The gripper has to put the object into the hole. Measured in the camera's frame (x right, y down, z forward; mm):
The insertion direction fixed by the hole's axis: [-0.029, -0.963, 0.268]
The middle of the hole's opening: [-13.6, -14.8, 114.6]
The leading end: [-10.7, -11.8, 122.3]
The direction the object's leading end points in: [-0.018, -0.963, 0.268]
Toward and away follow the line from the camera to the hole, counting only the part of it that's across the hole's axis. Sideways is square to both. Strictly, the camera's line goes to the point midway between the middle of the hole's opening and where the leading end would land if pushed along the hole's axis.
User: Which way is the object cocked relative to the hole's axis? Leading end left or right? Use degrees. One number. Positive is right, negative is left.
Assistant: 1
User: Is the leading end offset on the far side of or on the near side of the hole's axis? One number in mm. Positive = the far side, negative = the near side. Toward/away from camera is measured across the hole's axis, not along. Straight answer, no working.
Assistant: 7.9
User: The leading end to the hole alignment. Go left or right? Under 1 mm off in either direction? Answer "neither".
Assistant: left
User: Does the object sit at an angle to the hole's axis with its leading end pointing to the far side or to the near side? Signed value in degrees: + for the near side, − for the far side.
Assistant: 0
